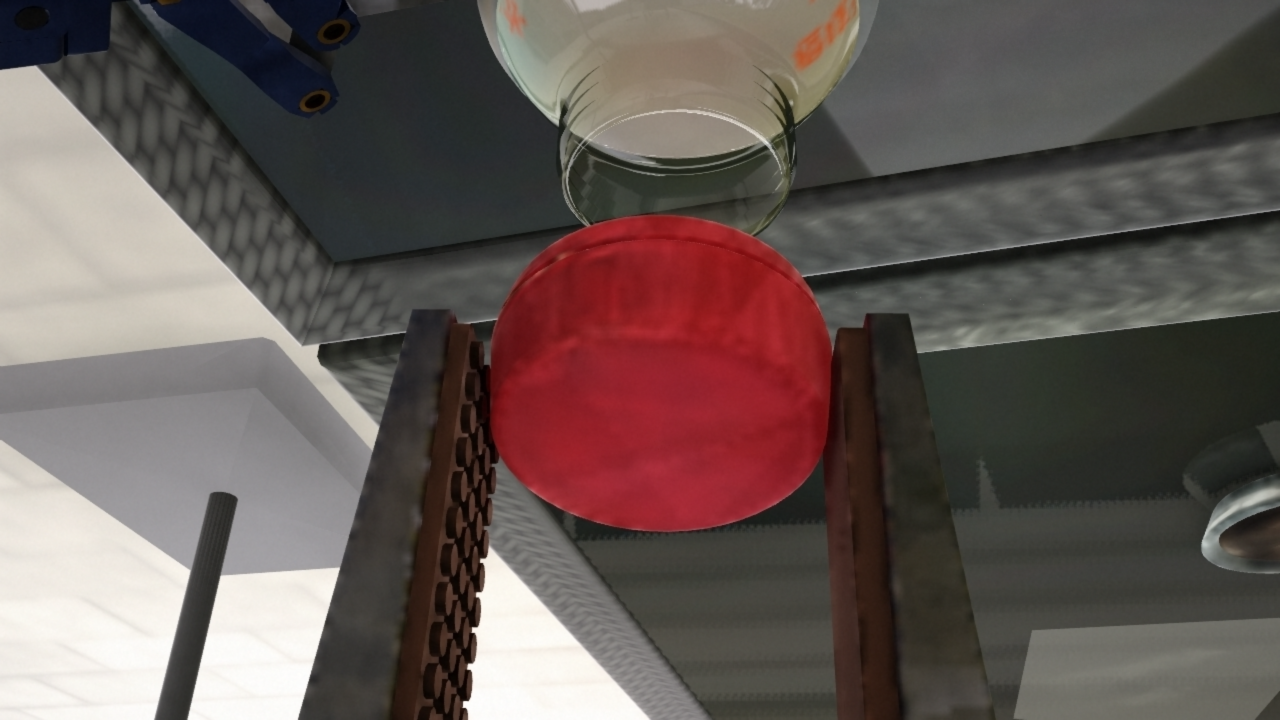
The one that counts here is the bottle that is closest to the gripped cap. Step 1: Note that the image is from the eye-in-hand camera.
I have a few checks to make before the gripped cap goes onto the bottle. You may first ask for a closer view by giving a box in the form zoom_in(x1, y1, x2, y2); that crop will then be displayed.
zoom_in(310, 0, 960, 650)
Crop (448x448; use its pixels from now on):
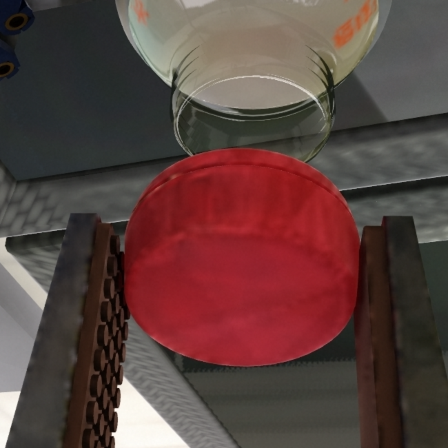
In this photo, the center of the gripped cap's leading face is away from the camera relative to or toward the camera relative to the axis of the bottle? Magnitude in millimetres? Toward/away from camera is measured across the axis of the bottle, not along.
Away, 0.2 mm
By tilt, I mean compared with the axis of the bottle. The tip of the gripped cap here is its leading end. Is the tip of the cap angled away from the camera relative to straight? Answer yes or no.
yes
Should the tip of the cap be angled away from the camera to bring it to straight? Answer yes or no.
no
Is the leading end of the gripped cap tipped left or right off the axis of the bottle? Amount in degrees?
Right, 1°
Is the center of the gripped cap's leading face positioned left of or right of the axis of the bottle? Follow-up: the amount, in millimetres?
Left, 1.6 mm
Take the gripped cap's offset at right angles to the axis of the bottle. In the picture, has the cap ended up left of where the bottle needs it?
Yes
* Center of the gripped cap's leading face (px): (242, 224)
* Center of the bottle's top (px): (252, 129)
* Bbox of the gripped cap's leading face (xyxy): [135, 142, 351, 291]
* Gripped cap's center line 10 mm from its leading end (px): (240, 268)
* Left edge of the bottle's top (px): (173, 129)
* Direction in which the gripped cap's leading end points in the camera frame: [0.04, -0.75, 0.66]
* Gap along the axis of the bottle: 21.5 mm
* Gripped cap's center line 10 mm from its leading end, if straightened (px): (242, 274)
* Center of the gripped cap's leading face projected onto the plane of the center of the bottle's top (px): (243, 130)
